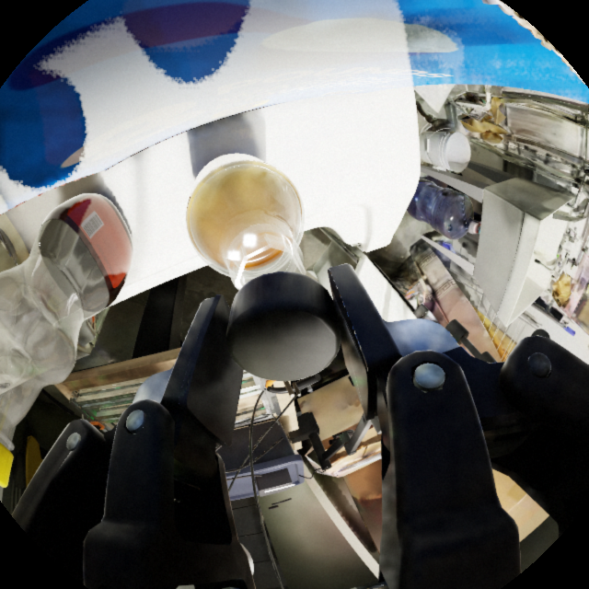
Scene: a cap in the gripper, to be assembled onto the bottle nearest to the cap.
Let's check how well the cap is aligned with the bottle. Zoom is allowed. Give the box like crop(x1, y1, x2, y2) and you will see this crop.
crop(220, 220, 410, 410)
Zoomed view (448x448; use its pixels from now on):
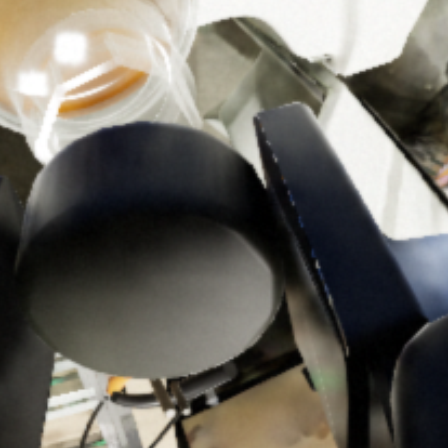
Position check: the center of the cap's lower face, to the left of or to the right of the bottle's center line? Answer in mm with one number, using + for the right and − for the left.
-1.5
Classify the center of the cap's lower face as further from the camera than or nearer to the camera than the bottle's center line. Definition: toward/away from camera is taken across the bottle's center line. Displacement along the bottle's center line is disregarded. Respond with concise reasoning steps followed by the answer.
Leading end at [148, 226], bottle at [120, 135]
Gap along the axis ≈ 17.1 mm
Pushed straight on, it lands at [117, 153]
Its miss has a component of 14.5 px further from the camera
Scale that way ≈ 5.76 px/mm
Offset = 14.5 / 5.76 = 2.5 mm
Answer: further
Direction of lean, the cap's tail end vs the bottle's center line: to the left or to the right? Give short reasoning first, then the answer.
Leading end at [148, 226]
10 mm back along its center line: [149, 285]
If it were straight, that would be at [173, 282]
The difference has a component of 22.8 px to the left
At about 9.12 px/mm, that's 22.8 / 9.12 = 2.5 mm
Its tail end leans asin(2.5 / 10) = 14° that way, so its leading end points to the right
Answer: left
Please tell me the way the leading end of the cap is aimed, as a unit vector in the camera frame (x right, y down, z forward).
[-0.04, -0.58, 0.81]
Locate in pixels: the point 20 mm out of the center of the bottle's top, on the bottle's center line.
[160, 221]
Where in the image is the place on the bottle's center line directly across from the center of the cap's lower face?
[153, 207]
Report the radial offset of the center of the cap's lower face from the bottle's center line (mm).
2.9 mm
